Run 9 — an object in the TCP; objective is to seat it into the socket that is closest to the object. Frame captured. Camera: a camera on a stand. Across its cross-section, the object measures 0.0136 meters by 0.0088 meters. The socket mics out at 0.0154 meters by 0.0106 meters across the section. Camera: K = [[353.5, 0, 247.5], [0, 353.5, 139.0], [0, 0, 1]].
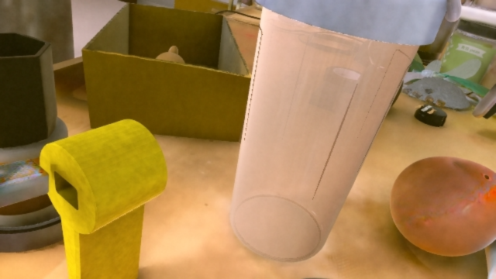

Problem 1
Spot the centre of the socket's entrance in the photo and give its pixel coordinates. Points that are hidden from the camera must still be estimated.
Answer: [66, 190]
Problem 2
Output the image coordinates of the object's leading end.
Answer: [41, 175]
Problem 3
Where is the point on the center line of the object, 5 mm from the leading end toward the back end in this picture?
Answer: [26, 179]
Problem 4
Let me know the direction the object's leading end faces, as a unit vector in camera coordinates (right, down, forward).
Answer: [0.60, -0.19, 0.78]
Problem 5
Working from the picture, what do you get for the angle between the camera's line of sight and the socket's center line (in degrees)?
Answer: 69°
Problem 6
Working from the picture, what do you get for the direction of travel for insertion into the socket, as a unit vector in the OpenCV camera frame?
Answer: [0.58, -0.31, 0.75]
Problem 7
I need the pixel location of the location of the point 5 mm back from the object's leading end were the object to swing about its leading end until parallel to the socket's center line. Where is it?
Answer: [26, 180]
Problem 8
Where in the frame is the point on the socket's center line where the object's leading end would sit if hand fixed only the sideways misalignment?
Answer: [51, 196]
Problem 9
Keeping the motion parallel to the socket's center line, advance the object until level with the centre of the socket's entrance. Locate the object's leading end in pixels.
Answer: [55, 169]
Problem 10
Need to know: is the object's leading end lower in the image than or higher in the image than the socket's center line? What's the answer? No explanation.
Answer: Higher
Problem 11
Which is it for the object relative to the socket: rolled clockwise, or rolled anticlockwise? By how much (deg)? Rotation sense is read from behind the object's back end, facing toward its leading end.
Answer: Anticlockwise, 4°
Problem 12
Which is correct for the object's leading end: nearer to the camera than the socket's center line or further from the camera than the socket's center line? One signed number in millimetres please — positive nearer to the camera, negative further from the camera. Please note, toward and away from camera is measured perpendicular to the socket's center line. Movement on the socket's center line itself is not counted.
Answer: -0.4
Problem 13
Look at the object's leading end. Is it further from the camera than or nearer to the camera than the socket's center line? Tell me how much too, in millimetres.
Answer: Further, 0.4 mm
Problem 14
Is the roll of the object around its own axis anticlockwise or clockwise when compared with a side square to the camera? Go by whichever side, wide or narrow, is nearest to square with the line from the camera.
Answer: Clockwise
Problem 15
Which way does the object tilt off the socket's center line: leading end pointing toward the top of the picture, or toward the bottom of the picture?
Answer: Down
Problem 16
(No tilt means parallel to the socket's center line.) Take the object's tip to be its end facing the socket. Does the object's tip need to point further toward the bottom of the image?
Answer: No
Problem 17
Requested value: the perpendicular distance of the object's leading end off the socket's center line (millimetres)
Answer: 8.6 mm
